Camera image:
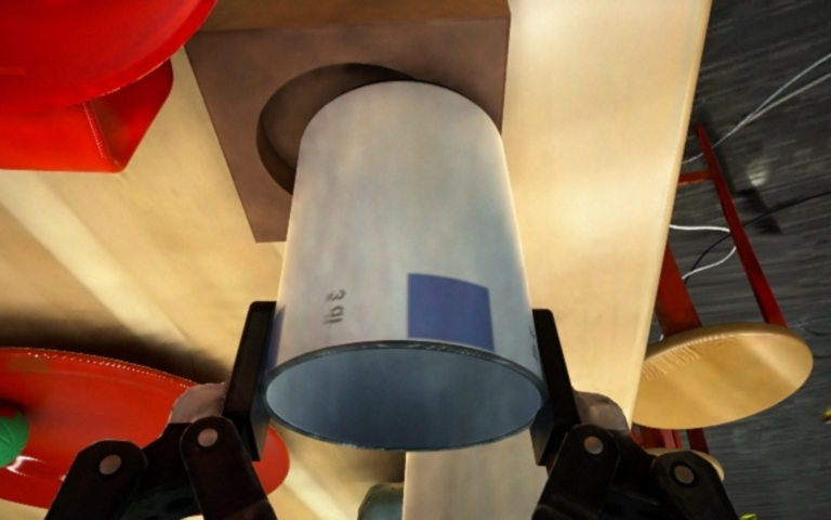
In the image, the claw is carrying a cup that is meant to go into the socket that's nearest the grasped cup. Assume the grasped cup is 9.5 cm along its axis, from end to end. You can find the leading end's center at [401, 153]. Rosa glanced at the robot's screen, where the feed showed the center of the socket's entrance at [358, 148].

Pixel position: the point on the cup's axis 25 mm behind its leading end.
[401, 206]

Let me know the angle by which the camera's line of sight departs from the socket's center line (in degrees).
39°

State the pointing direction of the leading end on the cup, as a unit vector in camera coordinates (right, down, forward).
[-0.01, -0.80, 0.60]

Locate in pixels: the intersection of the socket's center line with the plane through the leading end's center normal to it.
[358, 153]

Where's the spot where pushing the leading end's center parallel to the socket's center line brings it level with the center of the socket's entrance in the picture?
[401, 148]

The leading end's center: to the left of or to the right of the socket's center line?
Right

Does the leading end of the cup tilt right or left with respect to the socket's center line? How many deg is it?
0°

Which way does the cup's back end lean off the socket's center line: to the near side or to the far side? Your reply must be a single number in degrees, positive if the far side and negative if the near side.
4

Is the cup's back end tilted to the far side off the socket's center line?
Yes
